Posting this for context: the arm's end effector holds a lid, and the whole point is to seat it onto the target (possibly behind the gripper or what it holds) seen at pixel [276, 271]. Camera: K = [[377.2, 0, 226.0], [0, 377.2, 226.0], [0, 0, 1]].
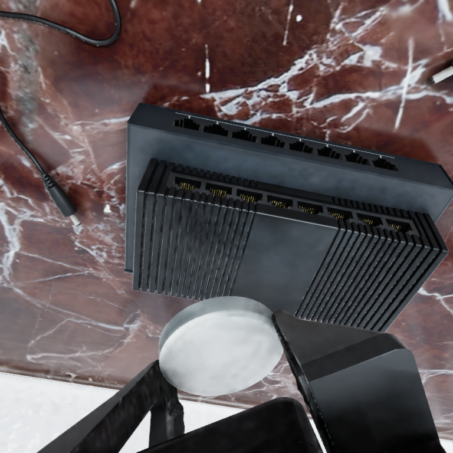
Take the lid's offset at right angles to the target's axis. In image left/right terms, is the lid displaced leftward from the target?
Yes
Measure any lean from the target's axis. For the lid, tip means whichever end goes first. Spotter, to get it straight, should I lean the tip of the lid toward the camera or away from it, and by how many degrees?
Toward the camera, 7°
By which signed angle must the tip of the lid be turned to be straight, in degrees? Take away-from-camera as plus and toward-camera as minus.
-7°
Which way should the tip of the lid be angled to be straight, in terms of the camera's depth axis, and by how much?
Toward the camera, 7°
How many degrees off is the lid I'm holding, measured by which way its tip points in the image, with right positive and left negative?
-14°
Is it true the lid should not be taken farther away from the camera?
No
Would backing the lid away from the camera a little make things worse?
No
